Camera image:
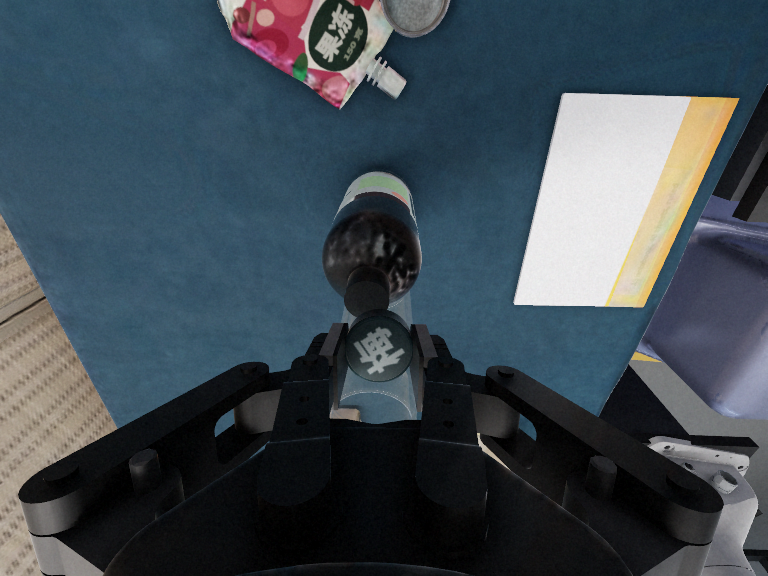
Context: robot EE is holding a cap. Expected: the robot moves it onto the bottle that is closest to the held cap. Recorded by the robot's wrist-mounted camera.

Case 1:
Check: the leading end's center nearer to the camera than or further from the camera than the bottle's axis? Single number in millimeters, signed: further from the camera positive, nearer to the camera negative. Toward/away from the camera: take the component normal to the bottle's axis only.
3.3
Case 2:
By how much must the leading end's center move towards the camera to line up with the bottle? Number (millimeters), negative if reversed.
3.3
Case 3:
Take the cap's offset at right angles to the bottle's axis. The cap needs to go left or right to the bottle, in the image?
Left
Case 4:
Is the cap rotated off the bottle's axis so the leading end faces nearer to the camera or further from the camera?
further
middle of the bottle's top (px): (366, 301)
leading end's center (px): (379, 340)
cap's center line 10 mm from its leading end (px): (378, 347)
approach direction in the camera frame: [0.02, -0.50, 0.86]
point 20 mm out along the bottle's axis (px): (364, 323)
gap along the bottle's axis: 27.5 mm
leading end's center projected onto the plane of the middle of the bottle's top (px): (380, 307)
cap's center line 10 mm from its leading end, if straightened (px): (378, 354)
